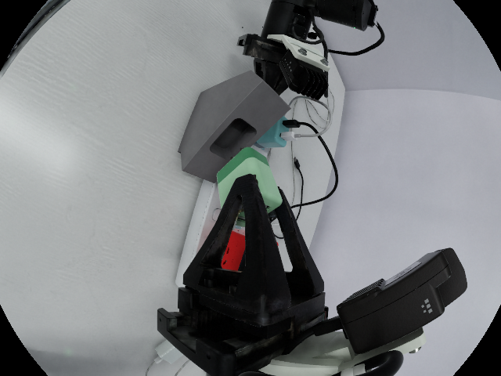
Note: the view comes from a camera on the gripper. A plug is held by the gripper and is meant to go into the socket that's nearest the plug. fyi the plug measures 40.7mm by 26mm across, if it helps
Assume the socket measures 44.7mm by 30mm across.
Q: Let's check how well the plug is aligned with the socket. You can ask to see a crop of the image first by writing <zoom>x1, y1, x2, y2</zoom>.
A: <zoom>180, 100, 290, 210</zoom>
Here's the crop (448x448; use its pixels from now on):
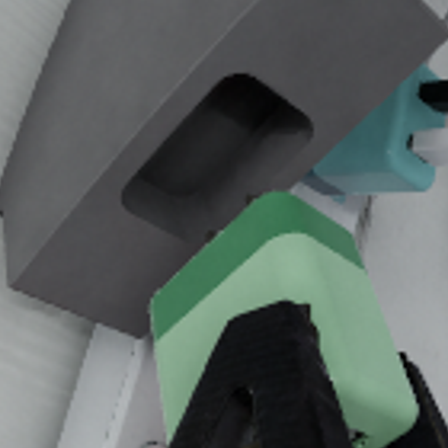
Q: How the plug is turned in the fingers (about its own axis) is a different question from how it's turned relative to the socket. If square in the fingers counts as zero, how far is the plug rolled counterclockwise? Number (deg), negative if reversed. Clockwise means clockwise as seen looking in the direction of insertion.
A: +1
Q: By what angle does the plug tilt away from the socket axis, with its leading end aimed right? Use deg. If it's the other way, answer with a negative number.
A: +6
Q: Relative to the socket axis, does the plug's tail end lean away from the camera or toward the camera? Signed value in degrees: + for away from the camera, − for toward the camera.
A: 0
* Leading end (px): (236, 218)
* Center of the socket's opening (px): (217, 163)
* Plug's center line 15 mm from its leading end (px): (248, 266)
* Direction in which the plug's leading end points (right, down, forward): [-0.21, -0.78, 0.60]
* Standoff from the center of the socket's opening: 0.0207 m
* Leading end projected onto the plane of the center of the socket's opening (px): (213, 164)
